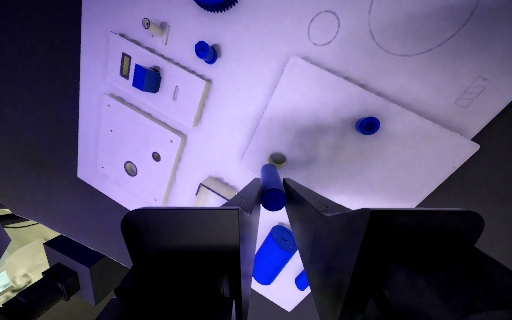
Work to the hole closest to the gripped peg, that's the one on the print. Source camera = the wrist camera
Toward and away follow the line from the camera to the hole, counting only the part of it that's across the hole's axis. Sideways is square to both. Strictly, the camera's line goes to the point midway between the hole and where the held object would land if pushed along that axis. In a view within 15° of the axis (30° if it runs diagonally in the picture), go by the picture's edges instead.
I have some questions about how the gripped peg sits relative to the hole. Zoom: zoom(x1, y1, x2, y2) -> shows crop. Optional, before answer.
zoom(220, 130, 320, 230)
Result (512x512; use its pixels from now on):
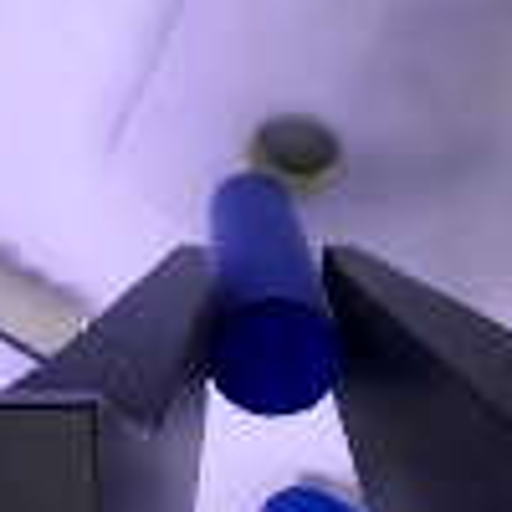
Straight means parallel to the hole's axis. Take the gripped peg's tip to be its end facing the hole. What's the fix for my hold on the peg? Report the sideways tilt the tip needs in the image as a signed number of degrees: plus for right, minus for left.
11.6°
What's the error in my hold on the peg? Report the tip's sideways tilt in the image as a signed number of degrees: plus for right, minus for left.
-11.6°
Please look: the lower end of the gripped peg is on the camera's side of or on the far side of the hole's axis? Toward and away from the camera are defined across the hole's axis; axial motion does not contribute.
Far side
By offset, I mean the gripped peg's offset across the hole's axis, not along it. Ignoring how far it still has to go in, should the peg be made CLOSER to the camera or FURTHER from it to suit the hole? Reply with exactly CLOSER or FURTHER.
CLOSER
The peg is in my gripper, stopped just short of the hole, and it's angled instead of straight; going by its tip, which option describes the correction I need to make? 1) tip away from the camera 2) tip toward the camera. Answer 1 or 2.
2
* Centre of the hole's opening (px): (292, 156)
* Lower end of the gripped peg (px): (251, 213)
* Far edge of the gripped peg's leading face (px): (235, 252)
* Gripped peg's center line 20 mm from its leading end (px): (258, 258)
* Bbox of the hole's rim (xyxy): [247, 111, 338, 199]
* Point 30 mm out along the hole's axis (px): (269, 211)
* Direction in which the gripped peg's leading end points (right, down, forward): [0.03, -0.28, 0.96]
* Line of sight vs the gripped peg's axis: 20.7°
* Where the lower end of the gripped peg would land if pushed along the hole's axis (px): (259, 197)
